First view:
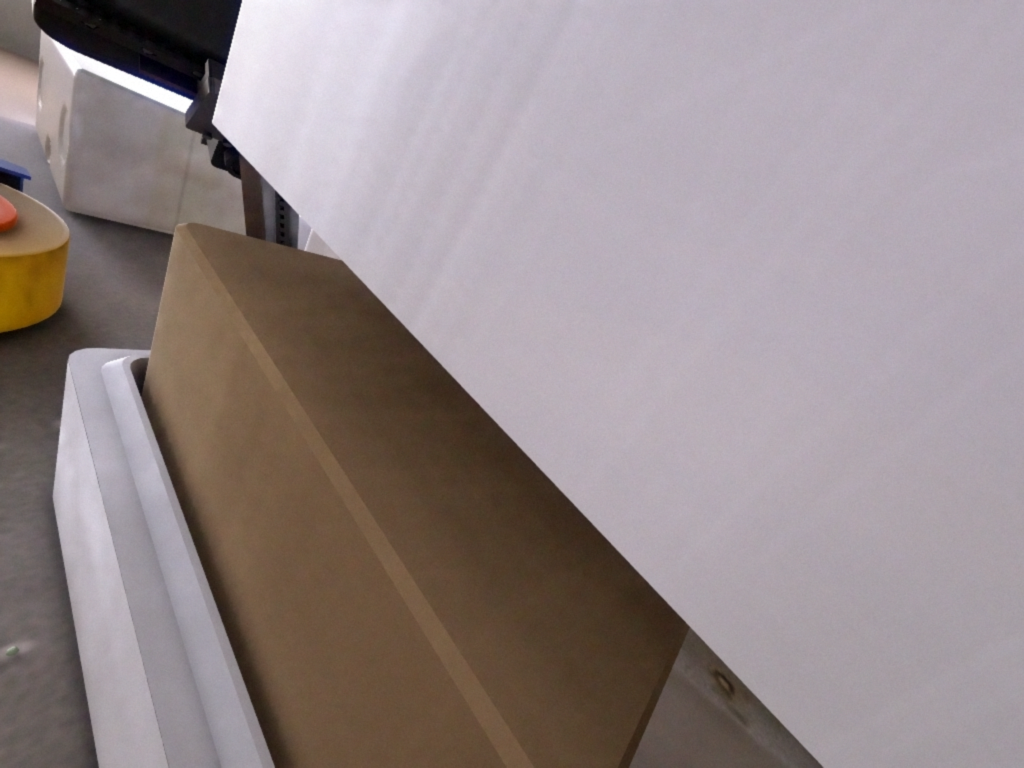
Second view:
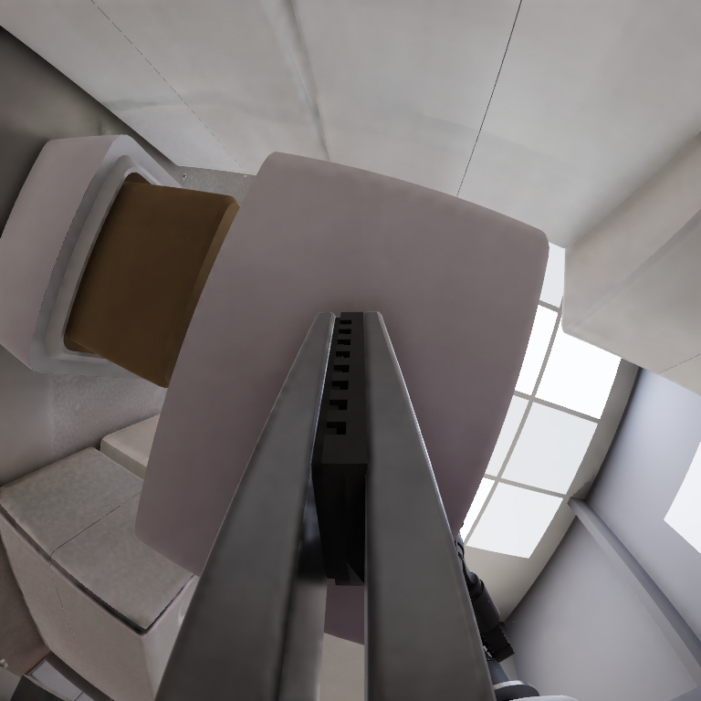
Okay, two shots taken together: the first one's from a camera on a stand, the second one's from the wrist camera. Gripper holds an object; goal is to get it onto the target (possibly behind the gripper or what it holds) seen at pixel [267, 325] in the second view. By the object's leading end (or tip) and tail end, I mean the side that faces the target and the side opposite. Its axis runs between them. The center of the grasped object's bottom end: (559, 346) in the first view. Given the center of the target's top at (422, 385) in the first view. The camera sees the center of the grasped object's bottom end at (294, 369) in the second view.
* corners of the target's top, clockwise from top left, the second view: (232, 192), (316, 299), (286, 386), (158, 388)
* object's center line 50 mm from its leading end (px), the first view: (670, 181)
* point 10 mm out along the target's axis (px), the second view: (281, 330)
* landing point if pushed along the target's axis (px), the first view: (506, 428)

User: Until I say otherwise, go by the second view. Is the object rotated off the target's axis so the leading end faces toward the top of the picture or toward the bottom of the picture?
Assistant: up

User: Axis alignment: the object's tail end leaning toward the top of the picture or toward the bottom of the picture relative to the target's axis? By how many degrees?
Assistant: down, 2°
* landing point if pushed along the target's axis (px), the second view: (243, 351)

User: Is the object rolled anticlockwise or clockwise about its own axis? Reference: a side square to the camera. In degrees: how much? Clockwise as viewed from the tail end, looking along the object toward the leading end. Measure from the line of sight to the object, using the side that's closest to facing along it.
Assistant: anticlockwise, 3°

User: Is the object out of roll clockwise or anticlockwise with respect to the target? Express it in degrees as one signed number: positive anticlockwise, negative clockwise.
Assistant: 0

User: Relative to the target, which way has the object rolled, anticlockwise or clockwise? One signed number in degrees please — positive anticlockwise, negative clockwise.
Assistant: 0

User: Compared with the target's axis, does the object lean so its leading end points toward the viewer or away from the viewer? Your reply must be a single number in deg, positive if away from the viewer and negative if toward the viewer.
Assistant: 0
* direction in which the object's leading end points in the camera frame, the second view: [-0.93, -0.34, 0.12]

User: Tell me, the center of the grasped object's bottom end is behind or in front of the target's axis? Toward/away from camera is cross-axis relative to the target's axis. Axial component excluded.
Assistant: in front

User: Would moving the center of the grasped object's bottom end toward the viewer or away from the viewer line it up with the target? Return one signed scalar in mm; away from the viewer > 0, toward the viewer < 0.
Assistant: 23
